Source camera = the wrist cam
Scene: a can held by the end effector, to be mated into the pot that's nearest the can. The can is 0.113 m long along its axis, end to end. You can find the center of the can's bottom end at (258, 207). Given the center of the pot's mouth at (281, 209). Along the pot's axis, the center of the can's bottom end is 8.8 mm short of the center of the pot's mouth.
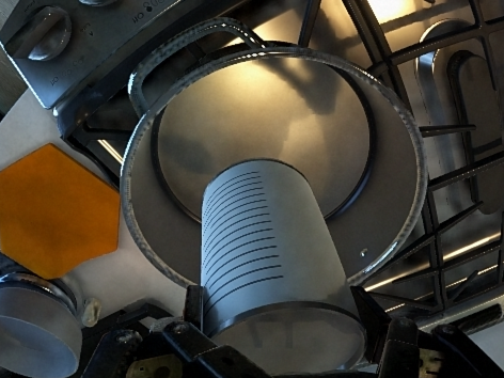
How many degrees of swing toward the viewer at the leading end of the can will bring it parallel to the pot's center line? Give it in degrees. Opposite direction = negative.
+1
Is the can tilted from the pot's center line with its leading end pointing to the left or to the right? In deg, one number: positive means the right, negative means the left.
-1
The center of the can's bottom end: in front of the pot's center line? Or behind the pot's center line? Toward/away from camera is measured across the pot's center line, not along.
in front
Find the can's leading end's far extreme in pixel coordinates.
(267, 248)
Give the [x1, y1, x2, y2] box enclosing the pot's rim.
[127, 56, 421, 304]
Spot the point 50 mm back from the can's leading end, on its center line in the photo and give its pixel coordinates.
(268, 260)
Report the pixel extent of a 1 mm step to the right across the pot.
1.4
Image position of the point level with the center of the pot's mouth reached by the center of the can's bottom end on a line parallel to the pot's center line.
(257, 200)
